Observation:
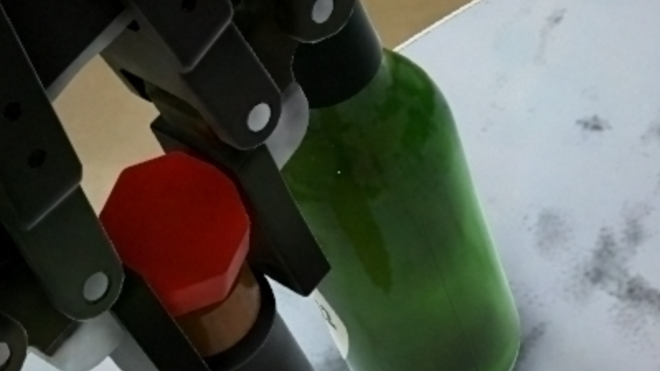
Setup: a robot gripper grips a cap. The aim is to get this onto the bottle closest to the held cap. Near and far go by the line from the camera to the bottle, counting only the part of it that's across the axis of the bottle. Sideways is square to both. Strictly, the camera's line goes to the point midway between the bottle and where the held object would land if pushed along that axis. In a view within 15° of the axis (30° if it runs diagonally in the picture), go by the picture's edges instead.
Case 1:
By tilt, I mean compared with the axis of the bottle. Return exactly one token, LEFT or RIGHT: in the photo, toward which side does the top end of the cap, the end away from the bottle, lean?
RIGHT

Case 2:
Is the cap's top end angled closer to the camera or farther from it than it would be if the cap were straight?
It's angled closer to the camera.

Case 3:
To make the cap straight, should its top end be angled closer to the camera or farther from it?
It should be angled farther from the camera.

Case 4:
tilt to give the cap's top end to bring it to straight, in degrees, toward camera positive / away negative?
-25°
